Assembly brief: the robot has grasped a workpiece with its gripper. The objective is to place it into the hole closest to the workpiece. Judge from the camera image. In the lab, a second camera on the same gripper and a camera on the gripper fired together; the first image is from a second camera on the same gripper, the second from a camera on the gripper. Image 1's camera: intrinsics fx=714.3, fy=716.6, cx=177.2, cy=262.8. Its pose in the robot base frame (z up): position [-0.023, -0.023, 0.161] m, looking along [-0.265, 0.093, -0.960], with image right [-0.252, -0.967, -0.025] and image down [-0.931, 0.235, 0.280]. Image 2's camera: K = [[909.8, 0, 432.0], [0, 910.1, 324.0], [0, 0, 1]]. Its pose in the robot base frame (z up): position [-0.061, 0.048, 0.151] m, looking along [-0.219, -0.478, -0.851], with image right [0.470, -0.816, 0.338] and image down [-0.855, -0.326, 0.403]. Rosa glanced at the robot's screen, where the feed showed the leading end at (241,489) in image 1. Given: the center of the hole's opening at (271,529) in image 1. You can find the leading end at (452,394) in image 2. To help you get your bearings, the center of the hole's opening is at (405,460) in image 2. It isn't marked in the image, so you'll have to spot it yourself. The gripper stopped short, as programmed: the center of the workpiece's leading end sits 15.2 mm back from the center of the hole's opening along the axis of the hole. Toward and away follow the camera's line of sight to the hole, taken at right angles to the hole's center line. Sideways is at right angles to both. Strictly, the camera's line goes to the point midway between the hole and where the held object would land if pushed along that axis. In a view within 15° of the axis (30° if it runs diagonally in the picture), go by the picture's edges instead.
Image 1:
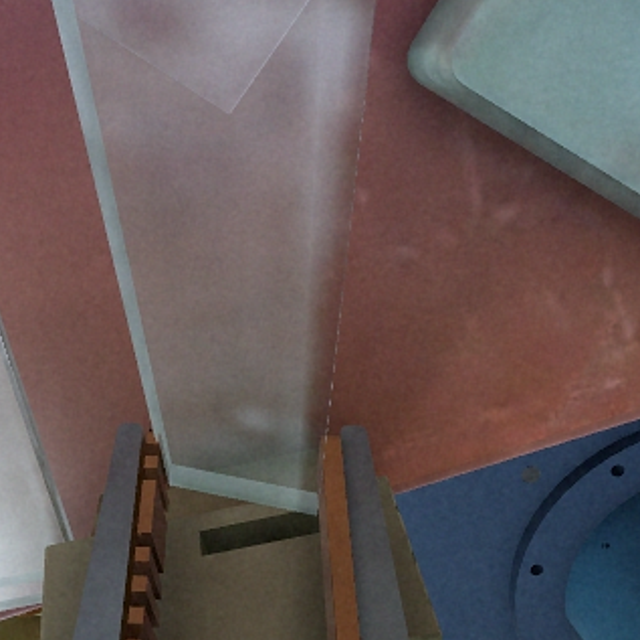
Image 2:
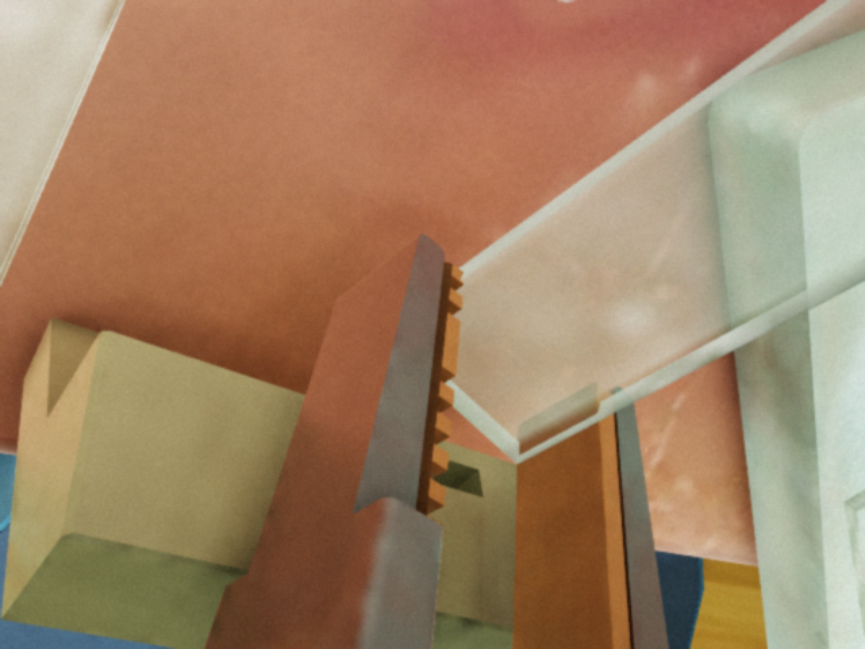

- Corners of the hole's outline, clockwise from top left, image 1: (198,531), (340,502), (347,526), (201,556)
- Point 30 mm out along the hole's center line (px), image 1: (241,436)
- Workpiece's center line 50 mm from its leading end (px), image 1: (227,298)
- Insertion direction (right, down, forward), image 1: [0.24, 0.72, 0.65]
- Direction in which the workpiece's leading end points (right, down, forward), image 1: [0.10, 0.68, 0.73]
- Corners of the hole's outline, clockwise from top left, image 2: (322,420), (478,469), (483,497), (322,449)
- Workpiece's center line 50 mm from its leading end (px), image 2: (801,175)
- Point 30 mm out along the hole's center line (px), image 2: (541,333)
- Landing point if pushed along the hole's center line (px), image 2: (389,455)
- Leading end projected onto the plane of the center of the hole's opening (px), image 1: (256,532)

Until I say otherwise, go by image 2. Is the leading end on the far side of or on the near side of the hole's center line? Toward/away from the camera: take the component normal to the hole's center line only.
Near side

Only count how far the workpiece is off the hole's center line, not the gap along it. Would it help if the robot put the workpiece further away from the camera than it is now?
Yes

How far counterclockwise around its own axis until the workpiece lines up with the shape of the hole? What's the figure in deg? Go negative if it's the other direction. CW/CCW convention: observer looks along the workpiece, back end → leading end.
21

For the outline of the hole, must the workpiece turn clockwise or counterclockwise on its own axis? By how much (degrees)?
Counterclockwise, 21 deg

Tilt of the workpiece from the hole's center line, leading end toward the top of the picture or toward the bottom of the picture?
Up

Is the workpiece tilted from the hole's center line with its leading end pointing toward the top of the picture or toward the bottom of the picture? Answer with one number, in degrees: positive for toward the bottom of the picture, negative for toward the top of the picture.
-9

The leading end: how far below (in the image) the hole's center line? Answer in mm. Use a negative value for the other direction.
-2.1

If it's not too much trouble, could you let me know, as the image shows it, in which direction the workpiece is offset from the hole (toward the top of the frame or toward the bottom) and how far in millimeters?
Toward the top of the frame, 2.1 mm

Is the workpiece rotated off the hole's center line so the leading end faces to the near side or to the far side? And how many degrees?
Near side, 1 deg

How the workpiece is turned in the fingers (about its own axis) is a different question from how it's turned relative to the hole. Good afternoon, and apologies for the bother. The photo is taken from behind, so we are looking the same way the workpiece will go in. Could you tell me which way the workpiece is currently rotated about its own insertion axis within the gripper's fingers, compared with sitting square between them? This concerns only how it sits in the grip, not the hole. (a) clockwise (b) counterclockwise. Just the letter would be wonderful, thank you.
a

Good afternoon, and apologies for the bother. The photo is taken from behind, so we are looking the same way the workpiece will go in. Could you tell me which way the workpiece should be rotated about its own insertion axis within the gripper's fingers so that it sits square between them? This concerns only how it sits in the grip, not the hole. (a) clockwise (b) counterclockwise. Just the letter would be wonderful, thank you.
b
